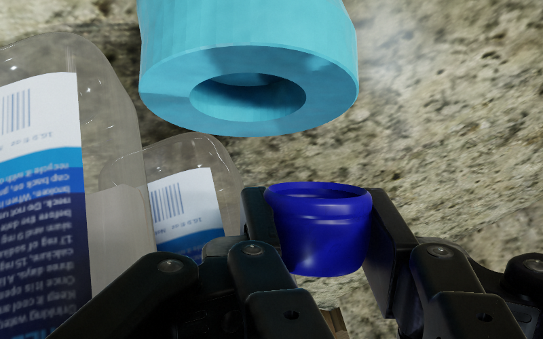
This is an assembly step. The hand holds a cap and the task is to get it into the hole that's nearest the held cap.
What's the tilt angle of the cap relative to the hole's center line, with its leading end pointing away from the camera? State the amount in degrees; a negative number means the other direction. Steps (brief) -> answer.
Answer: If it were straight, the cap would be seen about 75° from end-on
It's seen about 100° from end-on
Its rear end leans 100 - 75 = 25° away from the camera, so its leading end points towards the camera
=> -25
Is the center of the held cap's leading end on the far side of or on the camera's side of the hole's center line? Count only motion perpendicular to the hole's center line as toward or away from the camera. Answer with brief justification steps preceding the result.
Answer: Leading end at (317, 189), hole at (247, 99)
Gap along the axis ≈ 30.8 mm
Pushed straight in, it lands at (314, 90)
Its miss has a component of 7.7 px towards the camera
Scale that way ≈ 1.38 px/mm
Offset = 7.7 / 1.38 = 5.6 mm
=> Camera's side
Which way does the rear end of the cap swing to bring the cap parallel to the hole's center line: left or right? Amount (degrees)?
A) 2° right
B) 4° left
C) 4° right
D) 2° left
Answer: A
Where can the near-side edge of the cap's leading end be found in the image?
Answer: (319, 199)
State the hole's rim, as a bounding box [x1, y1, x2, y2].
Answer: [189, 72, 306, 121]
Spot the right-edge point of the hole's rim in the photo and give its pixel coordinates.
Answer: (306, 98)
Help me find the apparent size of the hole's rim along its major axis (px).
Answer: 117 px
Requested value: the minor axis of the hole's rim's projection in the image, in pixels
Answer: 49 px
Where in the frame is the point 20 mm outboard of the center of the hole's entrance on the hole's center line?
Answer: (246, 160)
